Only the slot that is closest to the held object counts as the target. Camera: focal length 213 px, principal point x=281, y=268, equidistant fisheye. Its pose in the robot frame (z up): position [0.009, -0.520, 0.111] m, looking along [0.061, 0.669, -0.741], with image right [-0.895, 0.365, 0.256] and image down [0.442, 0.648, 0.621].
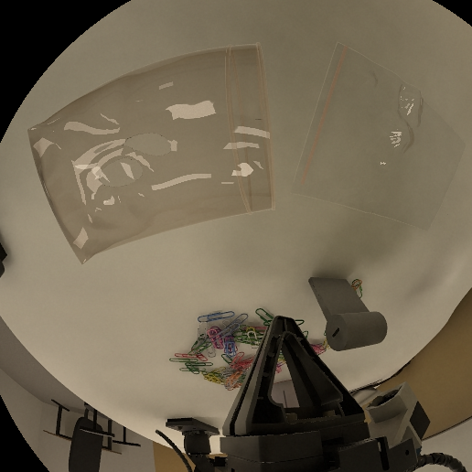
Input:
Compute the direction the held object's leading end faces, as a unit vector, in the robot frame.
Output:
[-0.69, 0.72, -0.08]
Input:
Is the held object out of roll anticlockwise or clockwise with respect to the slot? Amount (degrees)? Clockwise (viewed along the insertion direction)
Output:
Can't tell exactly from this view: probably between 17° clockwise and 14° anticlockwise. I'd look again from closer, or from another side.
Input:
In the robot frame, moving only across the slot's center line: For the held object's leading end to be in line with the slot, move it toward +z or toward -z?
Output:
+z
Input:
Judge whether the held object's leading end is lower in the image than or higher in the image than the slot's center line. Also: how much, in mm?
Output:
higher, 8 mm
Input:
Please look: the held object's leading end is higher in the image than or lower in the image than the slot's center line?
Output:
higher
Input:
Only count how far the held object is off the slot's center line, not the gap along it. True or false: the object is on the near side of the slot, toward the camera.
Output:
False
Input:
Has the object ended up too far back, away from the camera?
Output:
Yes
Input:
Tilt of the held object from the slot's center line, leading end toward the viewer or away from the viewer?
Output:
away
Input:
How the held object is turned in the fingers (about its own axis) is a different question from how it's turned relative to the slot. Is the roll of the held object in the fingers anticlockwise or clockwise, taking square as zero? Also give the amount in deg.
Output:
Hard to tell from this view: probably between 14° clockwise and 17° anticlockwise. I'd look again from closer, or from another side.
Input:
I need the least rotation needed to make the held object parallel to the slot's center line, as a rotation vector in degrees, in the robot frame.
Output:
[3, 3, 7]
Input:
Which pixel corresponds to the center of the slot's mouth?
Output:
x=335, y=332
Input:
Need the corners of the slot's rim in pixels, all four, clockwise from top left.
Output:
x=338, y=326, x=340, y=329, x=333, y=338, x=331, y=335
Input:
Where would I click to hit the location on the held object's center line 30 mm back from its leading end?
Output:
x=265, y=323
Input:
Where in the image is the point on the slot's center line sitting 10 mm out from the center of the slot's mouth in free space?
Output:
x=322, y=334
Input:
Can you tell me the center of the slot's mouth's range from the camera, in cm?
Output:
13.7 cm
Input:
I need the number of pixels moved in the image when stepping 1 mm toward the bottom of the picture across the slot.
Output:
1.6
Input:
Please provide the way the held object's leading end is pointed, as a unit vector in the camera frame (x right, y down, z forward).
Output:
[0.86, 0.11, 0.50]
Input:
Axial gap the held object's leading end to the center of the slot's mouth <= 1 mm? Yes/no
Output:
no
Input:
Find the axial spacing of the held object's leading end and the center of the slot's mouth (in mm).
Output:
10 mm
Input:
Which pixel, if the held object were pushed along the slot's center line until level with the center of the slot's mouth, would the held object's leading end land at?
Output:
x=315, y=322
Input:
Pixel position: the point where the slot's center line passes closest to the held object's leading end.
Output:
x=323, y=334
